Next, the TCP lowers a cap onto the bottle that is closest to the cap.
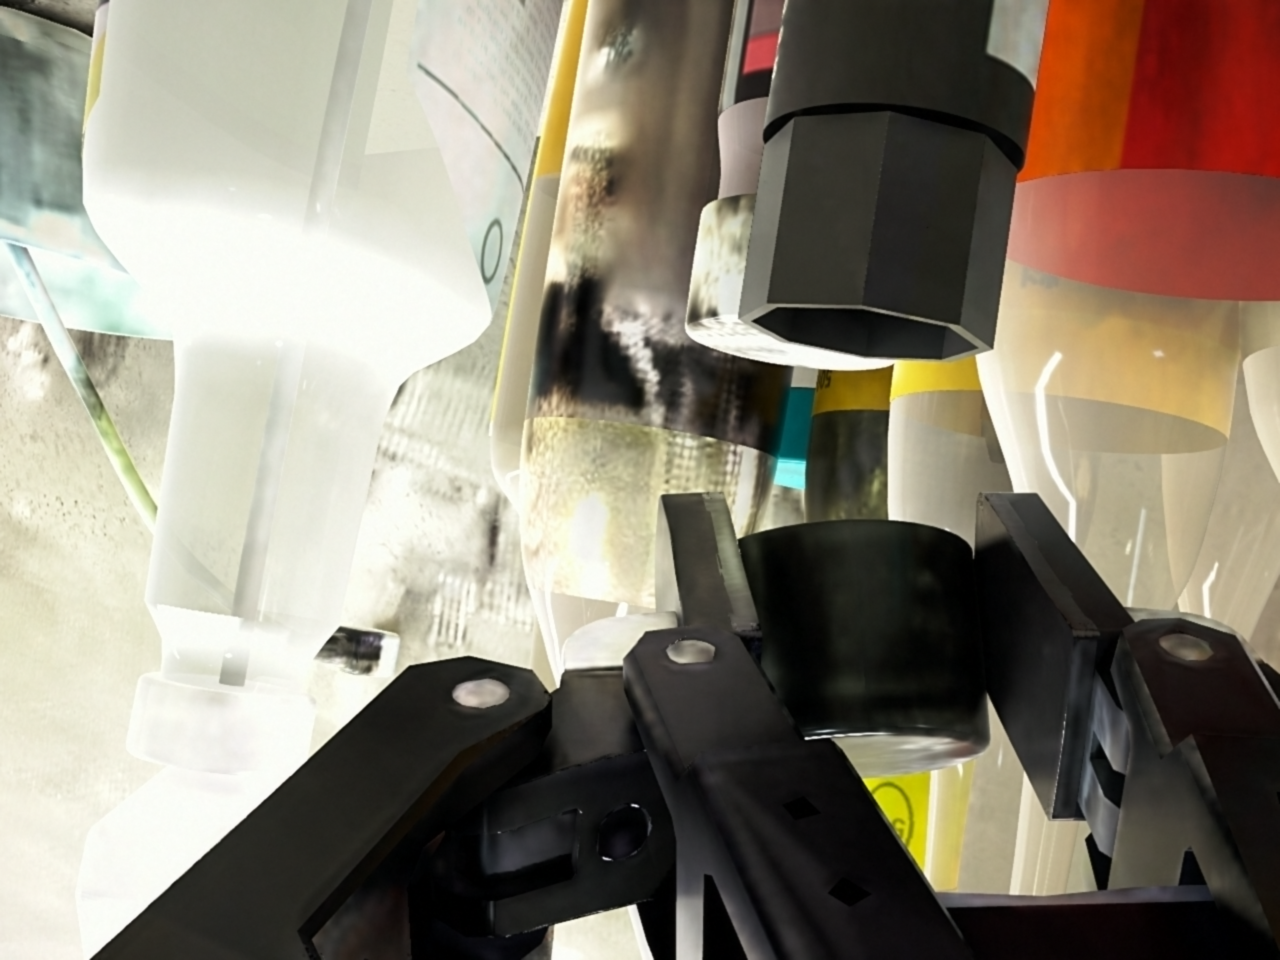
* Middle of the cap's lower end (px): (835, 561)
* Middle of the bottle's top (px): (862, 334)
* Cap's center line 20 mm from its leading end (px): (849, 722)
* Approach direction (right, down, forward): [0.15, -0.98, 0.08]
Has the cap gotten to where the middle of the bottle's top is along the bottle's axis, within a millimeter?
No
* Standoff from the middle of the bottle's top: 24.9 mm
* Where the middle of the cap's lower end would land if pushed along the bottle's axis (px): (863, 364)
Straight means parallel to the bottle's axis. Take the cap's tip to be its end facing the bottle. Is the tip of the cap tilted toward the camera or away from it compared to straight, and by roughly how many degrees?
Away from the camera, 14.2°
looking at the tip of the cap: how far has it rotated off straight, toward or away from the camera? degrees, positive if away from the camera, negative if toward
+14.2°
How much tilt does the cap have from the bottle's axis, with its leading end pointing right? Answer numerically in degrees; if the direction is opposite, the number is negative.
-12.3
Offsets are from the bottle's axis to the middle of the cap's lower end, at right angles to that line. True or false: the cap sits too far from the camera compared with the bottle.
True
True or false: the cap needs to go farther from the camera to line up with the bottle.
False
